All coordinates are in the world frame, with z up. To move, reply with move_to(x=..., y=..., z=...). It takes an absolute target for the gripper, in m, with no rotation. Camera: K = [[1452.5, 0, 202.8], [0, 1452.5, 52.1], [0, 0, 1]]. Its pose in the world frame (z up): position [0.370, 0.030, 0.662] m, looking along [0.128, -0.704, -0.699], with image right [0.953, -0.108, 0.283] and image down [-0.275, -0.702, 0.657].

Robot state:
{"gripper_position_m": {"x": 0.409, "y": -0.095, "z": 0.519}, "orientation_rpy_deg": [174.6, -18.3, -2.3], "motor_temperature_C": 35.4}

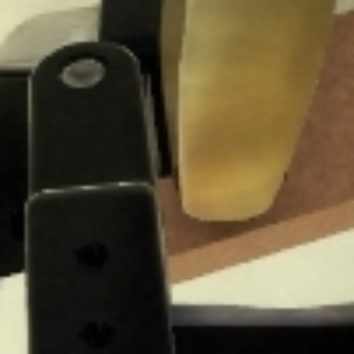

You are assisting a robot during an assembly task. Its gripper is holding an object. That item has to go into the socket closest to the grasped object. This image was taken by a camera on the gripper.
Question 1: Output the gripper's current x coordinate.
0.409
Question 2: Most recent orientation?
[174.6, -18.3, -2.3]
